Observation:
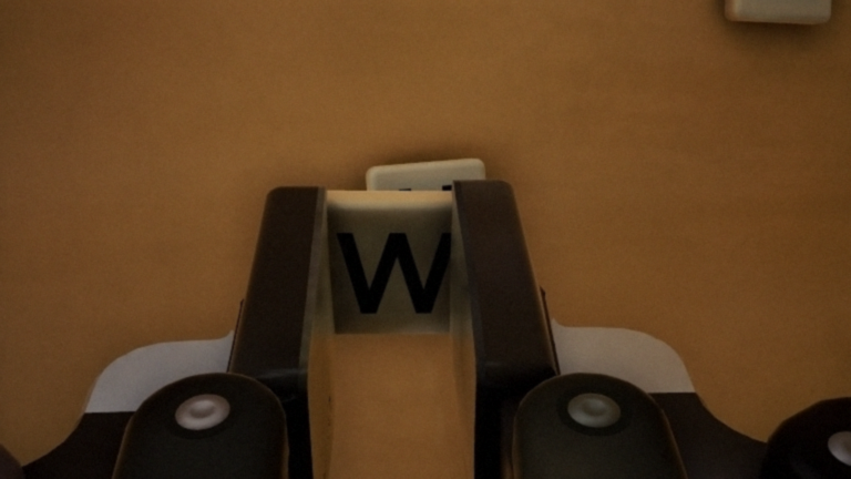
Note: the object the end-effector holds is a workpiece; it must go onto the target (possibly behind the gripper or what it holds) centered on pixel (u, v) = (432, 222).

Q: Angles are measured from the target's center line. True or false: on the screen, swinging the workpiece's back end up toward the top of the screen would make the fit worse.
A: False
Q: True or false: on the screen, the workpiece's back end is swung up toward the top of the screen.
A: False
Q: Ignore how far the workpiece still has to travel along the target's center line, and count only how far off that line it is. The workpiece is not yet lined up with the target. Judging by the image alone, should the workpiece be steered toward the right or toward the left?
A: Toward the right
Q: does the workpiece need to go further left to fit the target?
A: no
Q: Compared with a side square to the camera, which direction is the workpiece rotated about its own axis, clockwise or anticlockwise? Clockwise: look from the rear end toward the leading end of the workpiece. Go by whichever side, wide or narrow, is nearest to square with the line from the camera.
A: clockwise
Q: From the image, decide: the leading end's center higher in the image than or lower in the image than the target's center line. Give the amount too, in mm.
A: lower, 1.4 mm
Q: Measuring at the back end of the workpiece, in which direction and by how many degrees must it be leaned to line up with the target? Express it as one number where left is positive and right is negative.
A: -10.3°
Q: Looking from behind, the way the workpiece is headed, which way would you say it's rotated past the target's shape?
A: Clockwise.
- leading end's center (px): [393, 255]
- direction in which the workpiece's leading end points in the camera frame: [-0.05, -0.48, 0.88]
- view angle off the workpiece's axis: 29.6 degrees
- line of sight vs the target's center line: 15.5 degrees
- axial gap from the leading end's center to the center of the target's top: 28.4 mm
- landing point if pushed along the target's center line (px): [353, 233]
